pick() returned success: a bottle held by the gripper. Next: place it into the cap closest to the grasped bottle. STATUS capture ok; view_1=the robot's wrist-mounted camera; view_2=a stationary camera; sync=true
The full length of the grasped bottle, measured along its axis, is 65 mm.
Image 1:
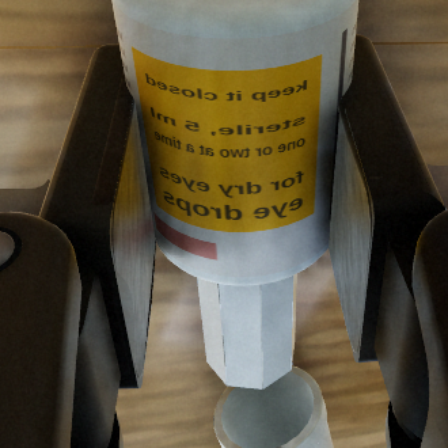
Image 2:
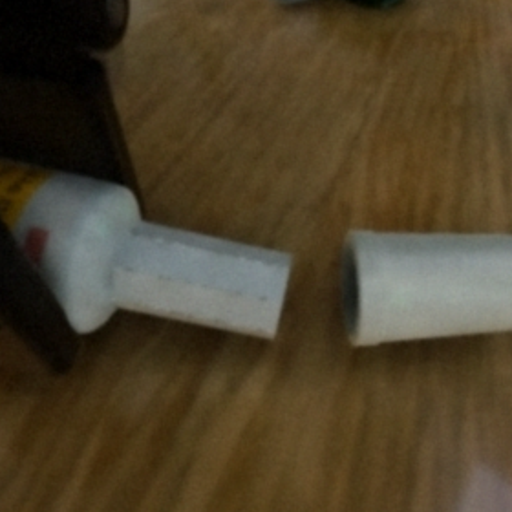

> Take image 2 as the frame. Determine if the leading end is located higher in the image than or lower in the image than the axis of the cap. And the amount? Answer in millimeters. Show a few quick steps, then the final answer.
Leading end at (283,297), cap at (349,287)
Gap along the axis ≈ 11.3 mm
Pushed straight in, it lands at (347,294)
Its miss has a component of 6.6 px down in the image
Scale that way ≈ 5.78 px/mm
Offset = 6.6 / 5.78 = 1.1 mm
Final answer: Lower, 1.1 mm

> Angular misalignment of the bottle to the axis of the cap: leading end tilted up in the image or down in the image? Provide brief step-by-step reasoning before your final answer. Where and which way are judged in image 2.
Leading end at (283,297)
30 mm back along its center line: (108,259)
If it were straight, that would be at (101,304)
The difference has a component of 44.7 px up in the image
At about 5.99 px/mm, that's 44.7 / 5.99 = 7.5 mm
Its tail end leans asin(7.5 / 30) = 14° that way, so its leading end points down in the image
Final answer: Down

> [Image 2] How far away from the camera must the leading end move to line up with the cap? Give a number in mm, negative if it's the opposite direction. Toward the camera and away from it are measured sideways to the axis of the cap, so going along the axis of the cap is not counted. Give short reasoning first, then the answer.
Image 2: leading end at (283,297), cap at (349,287)
Image 1: leading end at (251,351), cap at (267,407)
Let g be the gap along the axis, d the offset away from image 2's camera, and s the offset downward in image 2
s ≈ 1.1 mm
In image 2 it looks 11.6 mm out along the axis: 0.99 g + 0.16 d = 11.6
In image 1 it looks 0.9 mm across the axis (right is positive): 0.66 d - 0.75 s = 0.9
Solving: g = 11.3 mm, d = 2.6 mm
Final answer: -2.6
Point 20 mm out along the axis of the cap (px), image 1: (236,328)
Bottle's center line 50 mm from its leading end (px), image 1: (240,89)
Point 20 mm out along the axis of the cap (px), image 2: (230,292)
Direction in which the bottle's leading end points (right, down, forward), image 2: [0.97, 0.22, 0.08]
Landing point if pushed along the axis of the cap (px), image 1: (267,394)

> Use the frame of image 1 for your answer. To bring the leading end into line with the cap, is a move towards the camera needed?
Yes

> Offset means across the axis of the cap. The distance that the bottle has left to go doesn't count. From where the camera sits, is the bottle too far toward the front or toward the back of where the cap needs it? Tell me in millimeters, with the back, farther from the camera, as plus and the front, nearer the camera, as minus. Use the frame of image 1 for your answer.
+2.8 mm

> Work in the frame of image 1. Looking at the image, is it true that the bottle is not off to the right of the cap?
No

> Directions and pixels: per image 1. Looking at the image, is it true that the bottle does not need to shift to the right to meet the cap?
Yes
